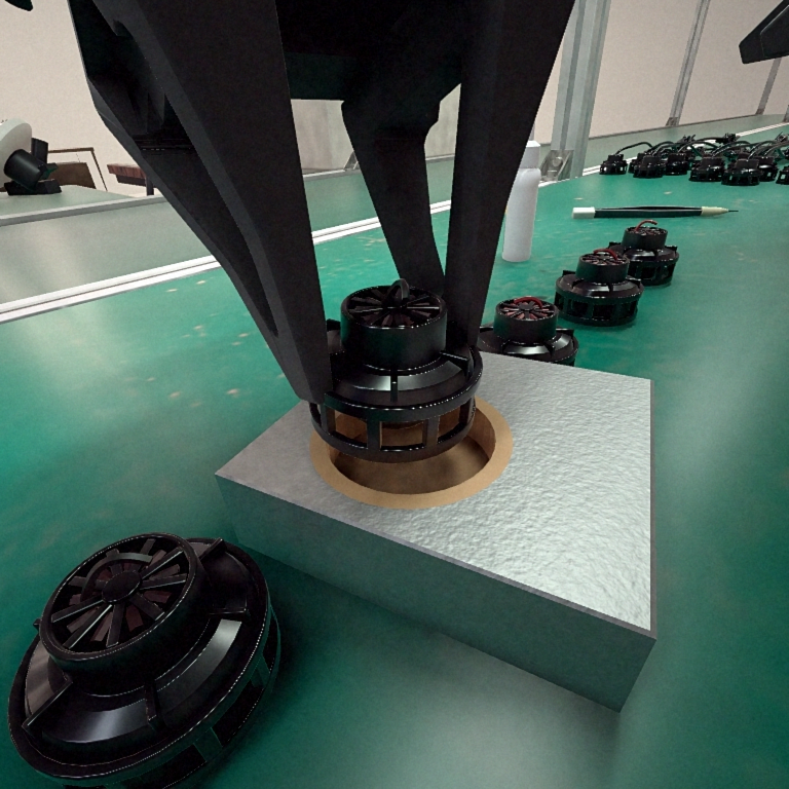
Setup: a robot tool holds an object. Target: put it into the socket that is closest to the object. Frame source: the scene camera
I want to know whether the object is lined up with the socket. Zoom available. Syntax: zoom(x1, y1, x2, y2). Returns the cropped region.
zoom(270, 250, 620, 600)
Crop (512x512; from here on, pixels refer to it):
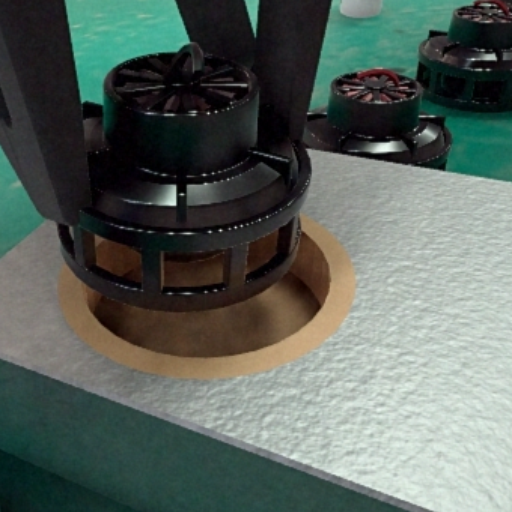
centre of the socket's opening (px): x=205, y=268
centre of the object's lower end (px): x=178, y=229
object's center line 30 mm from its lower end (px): x=181, y=52
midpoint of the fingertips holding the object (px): x=175, y=187
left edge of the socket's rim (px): x=82, y=274
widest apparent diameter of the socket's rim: 248 px
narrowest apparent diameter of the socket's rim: 153 px
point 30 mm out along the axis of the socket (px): x=198, y=91
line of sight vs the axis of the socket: 52.6°
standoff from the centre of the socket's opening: 4.6 mm
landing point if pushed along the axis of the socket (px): x=180, y=252
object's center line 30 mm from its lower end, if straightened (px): x=167, y=47
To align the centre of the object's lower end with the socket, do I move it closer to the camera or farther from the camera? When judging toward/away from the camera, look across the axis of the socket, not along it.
closer
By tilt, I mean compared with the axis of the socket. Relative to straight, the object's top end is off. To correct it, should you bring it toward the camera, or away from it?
away
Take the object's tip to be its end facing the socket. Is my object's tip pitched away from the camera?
Yes.
